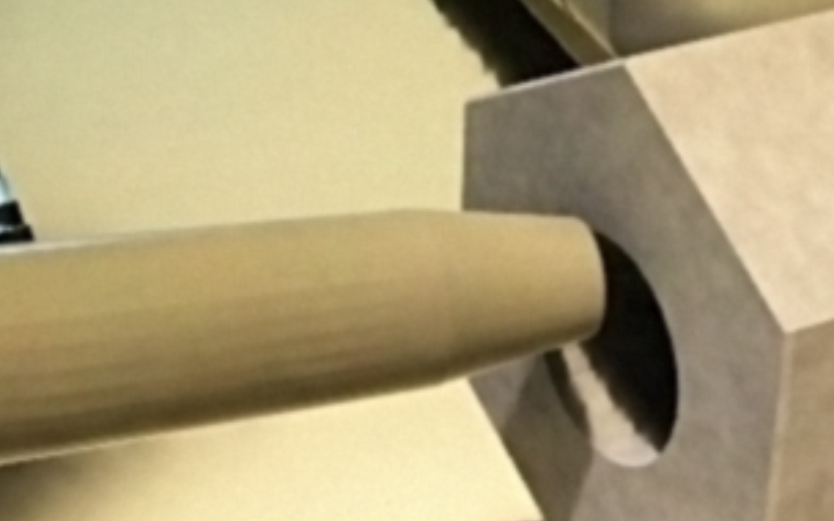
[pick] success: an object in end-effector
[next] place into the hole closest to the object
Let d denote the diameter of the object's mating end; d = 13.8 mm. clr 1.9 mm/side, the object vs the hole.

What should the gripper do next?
Swing the object's tail end 8.0° toward the bottom of the picture and 10.4° nearer to the camera, pivoting on its leading end. Move the object 5 mm toward the bottom of the picture and 4 mm further from the camera. Then push it straight in.

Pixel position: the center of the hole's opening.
[605, 348]

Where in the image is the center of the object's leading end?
[584, 276]

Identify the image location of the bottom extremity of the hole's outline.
[640, 466]

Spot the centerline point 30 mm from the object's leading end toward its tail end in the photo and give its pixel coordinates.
[158, 332]

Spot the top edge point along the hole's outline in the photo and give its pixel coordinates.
[570, 229]

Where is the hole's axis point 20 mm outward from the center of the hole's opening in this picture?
[363, 421]

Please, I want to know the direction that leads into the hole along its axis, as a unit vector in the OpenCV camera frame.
[0.78, -0.27, 0.56]

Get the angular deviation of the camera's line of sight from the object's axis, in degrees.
69.6°

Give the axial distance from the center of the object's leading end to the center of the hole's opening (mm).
2 mm

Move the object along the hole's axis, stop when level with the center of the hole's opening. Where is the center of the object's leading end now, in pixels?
[612, 269]
